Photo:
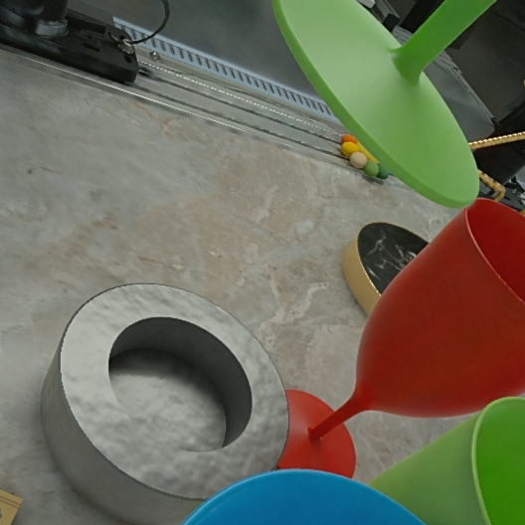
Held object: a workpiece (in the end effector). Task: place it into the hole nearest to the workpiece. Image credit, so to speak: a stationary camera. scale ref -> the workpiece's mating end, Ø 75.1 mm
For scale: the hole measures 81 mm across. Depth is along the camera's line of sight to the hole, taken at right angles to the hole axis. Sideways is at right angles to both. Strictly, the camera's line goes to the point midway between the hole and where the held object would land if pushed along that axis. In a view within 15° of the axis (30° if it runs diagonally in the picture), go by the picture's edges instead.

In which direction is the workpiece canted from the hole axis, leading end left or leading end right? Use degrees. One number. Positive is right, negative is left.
-9
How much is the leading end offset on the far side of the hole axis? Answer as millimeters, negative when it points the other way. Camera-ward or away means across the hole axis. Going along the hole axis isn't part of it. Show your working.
Leading end at x=380, y=90, hole at x=184, y=379
Gap along the axis ≈ 159.2 mm
Pushed straight in, it lands at x=154, y=394
Its miss has a component of 29.5 px toward the camera
Scale that way ≈ 1.53 px/mm
Offset = 29.5 / 1.53 = 19.3 mm
Final answer: -19.3
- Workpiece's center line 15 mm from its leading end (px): x=432, y=38
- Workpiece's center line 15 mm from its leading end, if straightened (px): x=424, y=30
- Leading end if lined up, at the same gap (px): x=414, y=90
